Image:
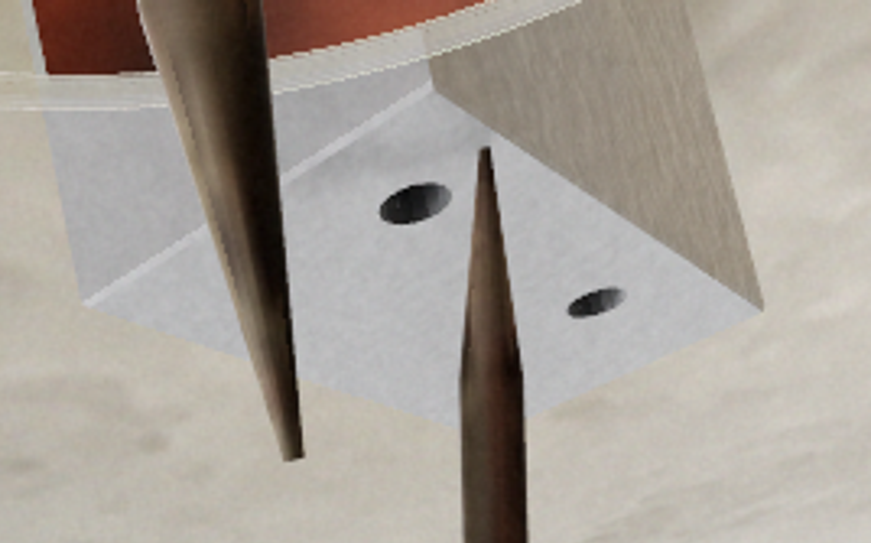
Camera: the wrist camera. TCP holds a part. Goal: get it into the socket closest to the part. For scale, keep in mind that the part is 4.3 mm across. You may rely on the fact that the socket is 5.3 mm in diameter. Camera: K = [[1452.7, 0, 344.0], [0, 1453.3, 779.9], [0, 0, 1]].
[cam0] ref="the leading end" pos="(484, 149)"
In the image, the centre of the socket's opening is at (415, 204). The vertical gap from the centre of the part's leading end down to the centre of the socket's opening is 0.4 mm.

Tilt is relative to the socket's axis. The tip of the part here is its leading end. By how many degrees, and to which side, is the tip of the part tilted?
11° to the right
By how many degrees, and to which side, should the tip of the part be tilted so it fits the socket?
11° to the left
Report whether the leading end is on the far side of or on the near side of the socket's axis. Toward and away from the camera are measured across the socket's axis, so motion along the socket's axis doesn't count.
near side
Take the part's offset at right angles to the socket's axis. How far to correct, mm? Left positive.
5.5 mm
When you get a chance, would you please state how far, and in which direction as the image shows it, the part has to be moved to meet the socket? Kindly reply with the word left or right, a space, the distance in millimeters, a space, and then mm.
left 5.5 mm
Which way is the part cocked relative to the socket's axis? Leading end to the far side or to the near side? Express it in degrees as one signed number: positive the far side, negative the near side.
-1
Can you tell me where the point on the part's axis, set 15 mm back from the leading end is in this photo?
(490, 366)
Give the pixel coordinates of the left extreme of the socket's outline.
(378, 215)
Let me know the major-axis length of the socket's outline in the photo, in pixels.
75
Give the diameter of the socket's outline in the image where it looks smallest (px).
37
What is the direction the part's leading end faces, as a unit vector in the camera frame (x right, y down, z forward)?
[-0.02, -1.00, 0.08]
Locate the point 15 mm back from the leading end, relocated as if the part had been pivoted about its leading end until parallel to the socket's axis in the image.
(535, 357)
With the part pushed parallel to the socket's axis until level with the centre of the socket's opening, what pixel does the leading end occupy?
(483, 143)
